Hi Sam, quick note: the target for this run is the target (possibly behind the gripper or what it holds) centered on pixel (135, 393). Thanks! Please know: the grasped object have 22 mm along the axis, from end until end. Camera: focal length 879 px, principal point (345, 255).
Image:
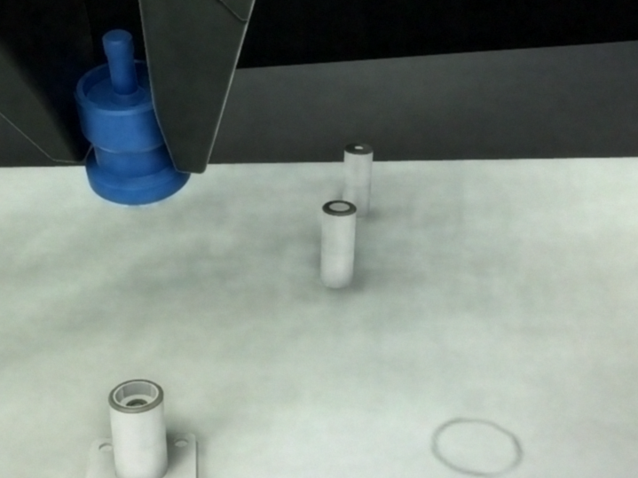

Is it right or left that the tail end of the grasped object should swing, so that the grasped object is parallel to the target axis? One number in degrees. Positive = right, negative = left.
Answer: +5
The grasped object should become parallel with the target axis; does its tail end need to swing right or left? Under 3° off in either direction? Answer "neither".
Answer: Right
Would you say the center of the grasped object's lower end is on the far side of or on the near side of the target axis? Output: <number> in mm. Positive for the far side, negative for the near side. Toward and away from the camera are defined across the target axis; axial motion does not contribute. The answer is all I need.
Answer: +5.2
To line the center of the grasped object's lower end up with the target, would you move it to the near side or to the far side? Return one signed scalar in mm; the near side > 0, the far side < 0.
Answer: +5.2
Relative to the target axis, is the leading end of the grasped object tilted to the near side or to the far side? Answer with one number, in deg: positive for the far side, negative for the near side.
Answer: +15
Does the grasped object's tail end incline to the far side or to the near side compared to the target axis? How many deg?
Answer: Near side, 15°
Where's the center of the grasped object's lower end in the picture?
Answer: (140, 175)
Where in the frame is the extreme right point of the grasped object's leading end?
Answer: (191, 169)
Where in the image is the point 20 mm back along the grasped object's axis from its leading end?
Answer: (119, 51)
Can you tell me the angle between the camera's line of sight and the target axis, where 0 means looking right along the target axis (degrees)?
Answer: 54°
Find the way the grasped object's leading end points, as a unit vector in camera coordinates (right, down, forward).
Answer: [-0.02, 0.73, 0.68]
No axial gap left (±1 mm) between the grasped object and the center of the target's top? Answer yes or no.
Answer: No
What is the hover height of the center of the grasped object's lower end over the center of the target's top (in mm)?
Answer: 34.4 mm
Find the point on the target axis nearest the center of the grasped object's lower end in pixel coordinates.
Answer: (119, 190)
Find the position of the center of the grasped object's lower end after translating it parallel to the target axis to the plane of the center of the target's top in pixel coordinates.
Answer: (154, 373)
